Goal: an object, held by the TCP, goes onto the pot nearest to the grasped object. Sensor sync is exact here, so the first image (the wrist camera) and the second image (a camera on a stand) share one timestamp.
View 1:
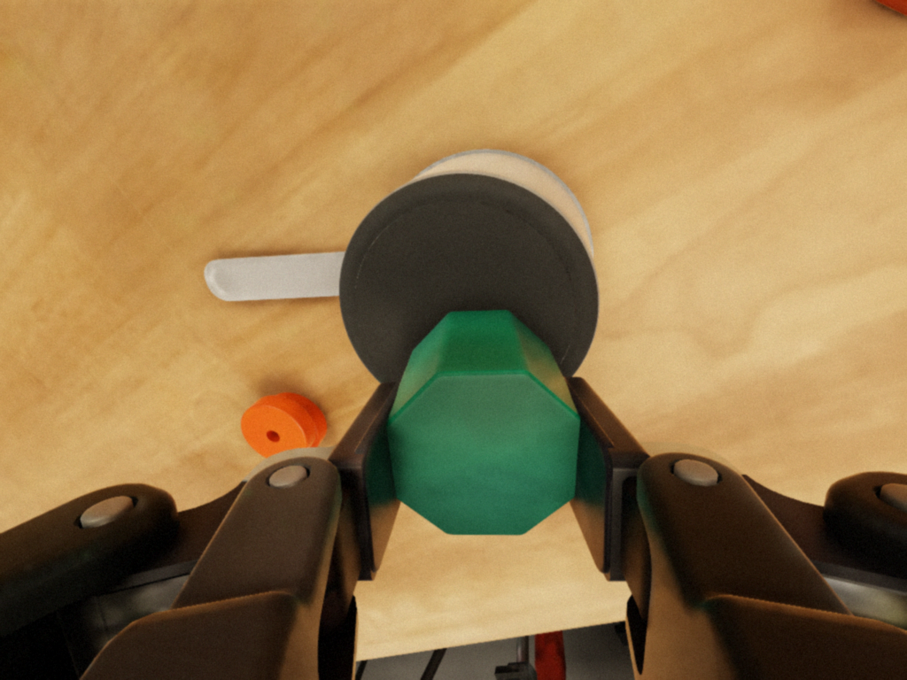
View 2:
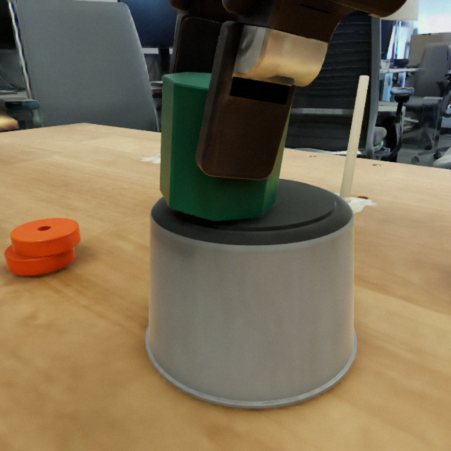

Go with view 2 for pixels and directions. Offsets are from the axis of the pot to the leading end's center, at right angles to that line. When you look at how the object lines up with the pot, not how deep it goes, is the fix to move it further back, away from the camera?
Yes
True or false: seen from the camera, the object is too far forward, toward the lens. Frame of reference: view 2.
True
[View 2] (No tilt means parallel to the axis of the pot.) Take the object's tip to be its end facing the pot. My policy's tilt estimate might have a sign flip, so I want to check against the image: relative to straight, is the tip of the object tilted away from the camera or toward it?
The tip is tilted away from the camera.
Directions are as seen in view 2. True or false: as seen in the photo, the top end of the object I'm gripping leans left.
False
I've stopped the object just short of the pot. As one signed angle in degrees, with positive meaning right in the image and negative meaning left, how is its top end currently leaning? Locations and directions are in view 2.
7°
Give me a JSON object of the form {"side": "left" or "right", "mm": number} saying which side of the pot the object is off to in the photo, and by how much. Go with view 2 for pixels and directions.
{"side": "left", "mm": 11.9}
